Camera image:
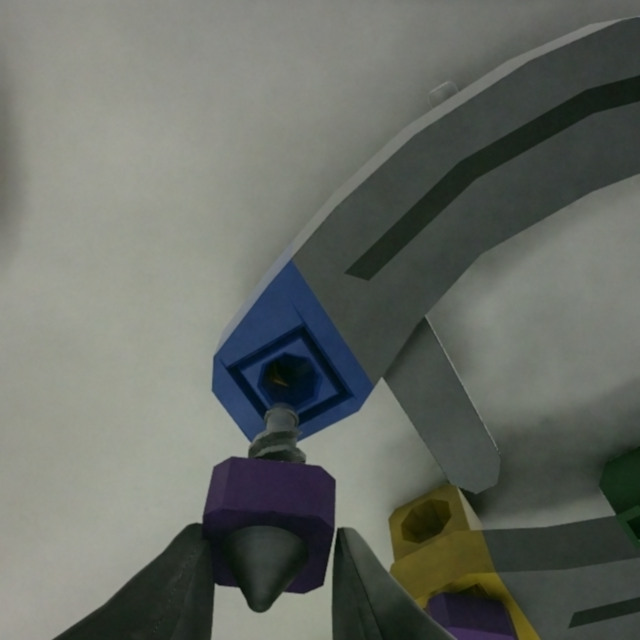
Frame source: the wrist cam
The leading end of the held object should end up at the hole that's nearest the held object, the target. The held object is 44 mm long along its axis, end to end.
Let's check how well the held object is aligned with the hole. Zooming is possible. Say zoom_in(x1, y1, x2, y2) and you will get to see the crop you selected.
zoom_in(190, 310, 400, 520)
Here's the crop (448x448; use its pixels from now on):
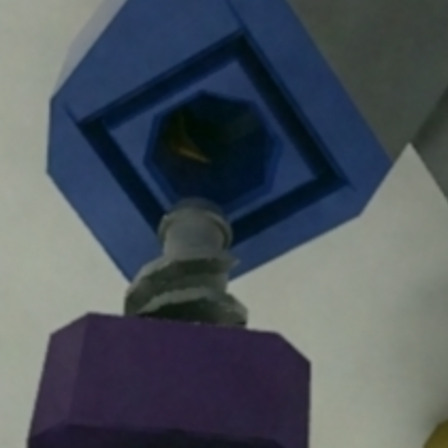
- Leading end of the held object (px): [197, 215]
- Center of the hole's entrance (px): [213, 153]
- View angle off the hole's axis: 27°
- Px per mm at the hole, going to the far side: 8.8
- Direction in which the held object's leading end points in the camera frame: [0.04, -0.57, 0.82]
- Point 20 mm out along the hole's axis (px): [202, 255]
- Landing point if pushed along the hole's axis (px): [202, 174]
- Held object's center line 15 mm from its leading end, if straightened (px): [187, 300]

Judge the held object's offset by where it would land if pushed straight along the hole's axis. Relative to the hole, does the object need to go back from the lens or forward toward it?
Forward toward the lens, 2 mm.

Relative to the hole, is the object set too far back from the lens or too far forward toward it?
Too far back from the lens, 2 mm.

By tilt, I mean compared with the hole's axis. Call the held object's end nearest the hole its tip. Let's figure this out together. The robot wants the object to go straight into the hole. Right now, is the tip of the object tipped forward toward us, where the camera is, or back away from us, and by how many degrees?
Forward toward us, 14 degrees.

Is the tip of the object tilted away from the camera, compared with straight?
No
